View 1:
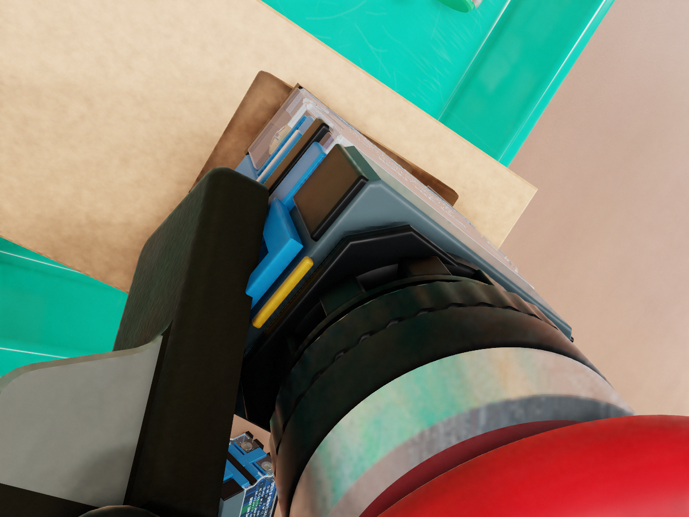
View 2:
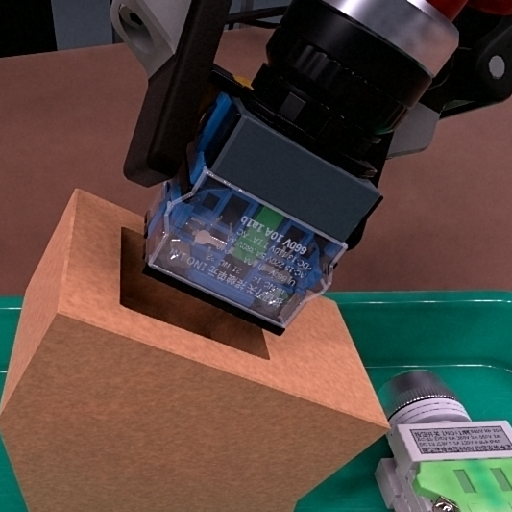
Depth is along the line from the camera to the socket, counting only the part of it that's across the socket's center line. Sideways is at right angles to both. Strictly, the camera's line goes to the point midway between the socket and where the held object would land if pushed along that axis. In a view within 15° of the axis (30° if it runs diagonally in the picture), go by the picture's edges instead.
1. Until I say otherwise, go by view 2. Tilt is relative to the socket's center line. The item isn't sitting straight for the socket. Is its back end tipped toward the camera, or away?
Away
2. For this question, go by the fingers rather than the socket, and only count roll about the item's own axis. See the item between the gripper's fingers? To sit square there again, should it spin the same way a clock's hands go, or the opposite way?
It should spin the opposite way to a clock's hands, by 7°.
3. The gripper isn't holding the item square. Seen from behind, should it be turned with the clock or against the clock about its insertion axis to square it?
It should be turned against the clock.
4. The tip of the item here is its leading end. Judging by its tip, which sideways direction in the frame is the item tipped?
Right
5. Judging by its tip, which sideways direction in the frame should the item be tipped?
Left
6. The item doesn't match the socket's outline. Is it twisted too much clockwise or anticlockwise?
clockwise
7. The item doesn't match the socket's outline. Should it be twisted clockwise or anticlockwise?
anticlockwise
